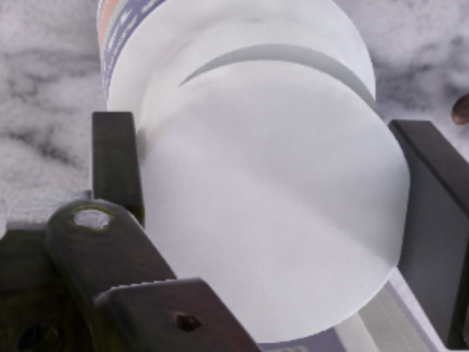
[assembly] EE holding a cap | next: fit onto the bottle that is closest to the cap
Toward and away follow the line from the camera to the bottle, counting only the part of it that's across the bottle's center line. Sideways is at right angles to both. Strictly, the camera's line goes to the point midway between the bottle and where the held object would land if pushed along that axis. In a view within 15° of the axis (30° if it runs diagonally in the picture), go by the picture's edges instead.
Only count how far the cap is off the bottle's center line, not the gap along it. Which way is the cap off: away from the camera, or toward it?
away

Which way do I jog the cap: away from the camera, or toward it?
toward

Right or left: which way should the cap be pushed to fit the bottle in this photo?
It should be pushed to the right.

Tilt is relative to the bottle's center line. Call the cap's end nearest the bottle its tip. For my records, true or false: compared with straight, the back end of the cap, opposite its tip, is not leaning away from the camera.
True
